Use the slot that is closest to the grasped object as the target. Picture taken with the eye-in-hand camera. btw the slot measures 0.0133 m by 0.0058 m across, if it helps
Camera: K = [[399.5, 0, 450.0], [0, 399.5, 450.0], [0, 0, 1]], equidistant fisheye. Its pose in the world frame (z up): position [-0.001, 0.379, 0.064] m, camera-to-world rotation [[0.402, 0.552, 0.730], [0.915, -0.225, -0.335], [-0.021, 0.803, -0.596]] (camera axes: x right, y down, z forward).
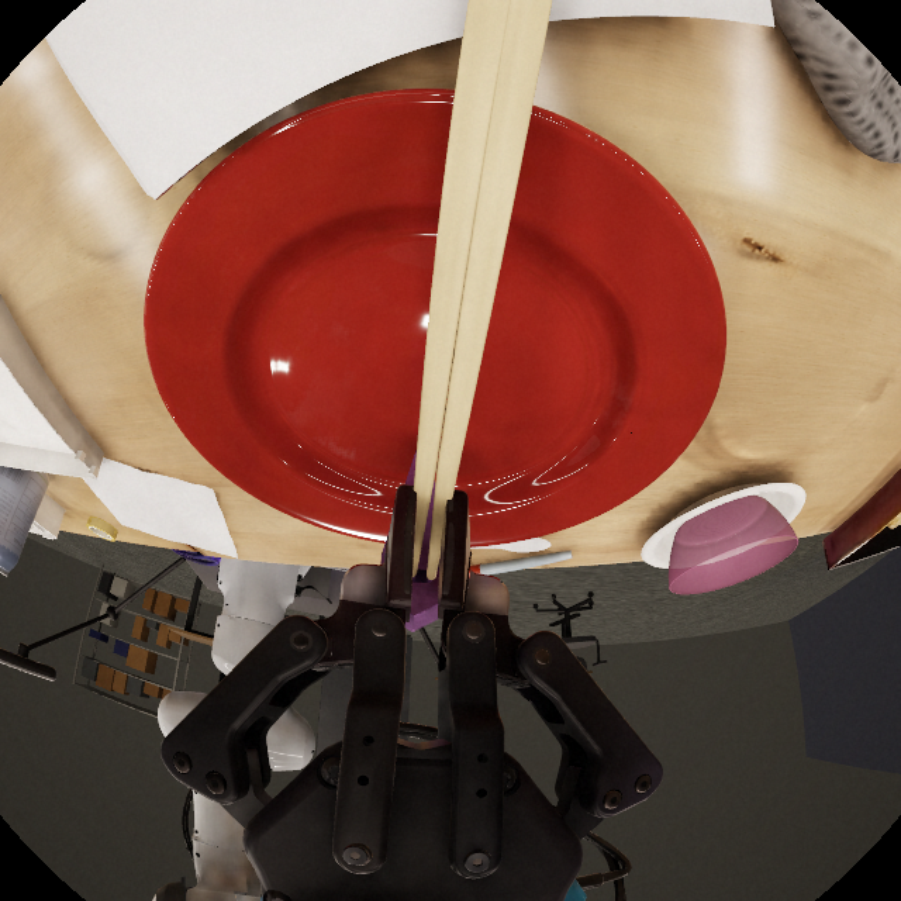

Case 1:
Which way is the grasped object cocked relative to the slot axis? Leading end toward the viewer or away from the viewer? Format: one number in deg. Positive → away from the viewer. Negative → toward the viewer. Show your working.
Leading end at (421,574)
50 mm back along its center line: (433,494)
If it were straight, that would be at (430,519)
The difference has a component of 25.9 px away from the viewer
At about 2.97 px/mm, that's 25.9 / 2.97 = 8.7 mm
Its back end leans asin(8.7 / 50) = 10° that way, so its leading end points toward the viewer
Answer: -10
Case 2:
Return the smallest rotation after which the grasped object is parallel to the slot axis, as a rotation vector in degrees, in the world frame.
[5, 9, 1]
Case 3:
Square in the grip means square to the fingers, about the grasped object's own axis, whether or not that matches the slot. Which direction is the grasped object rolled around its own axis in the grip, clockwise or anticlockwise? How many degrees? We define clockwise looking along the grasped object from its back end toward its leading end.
clockwise, 5°
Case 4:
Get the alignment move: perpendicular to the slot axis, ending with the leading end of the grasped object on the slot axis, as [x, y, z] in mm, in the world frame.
[-1.1, -1.9, -0.5]
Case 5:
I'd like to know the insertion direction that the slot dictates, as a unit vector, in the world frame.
[0.86, -0.50, 0.00]
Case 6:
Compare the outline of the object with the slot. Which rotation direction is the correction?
Counterclockwise
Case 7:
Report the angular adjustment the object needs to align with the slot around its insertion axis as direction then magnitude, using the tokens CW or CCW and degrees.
CCW 6
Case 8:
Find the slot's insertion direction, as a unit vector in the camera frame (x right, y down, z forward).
[-0.11, 0.59, 0.80]
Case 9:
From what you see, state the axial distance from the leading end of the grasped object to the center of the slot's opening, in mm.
4.2 mm
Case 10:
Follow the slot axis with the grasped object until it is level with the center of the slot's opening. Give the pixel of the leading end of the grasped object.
(421,577)
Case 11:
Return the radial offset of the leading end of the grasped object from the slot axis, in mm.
2.2 mm
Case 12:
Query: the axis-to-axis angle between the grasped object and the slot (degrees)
10°
